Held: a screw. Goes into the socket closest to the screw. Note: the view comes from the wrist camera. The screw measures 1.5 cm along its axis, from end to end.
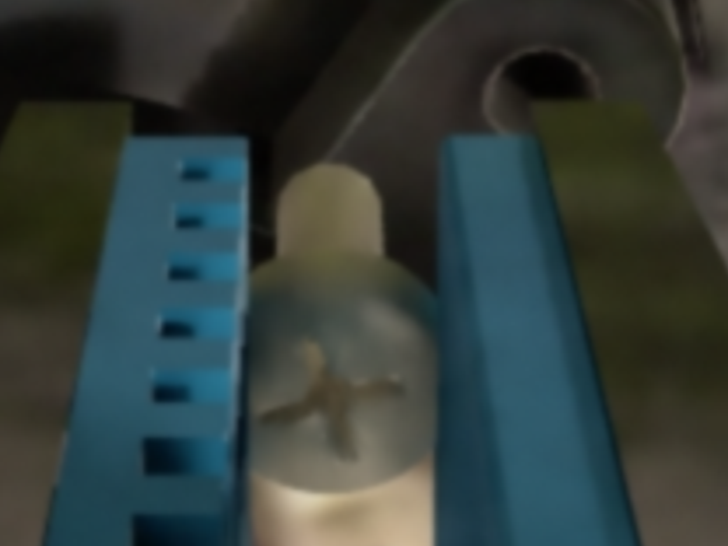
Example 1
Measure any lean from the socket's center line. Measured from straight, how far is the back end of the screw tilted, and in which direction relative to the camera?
8.3°, toward the camera

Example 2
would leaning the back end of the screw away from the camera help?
yes

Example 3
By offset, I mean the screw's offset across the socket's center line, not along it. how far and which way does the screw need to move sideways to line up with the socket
9 mm right

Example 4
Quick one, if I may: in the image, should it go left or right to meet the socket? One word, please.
right
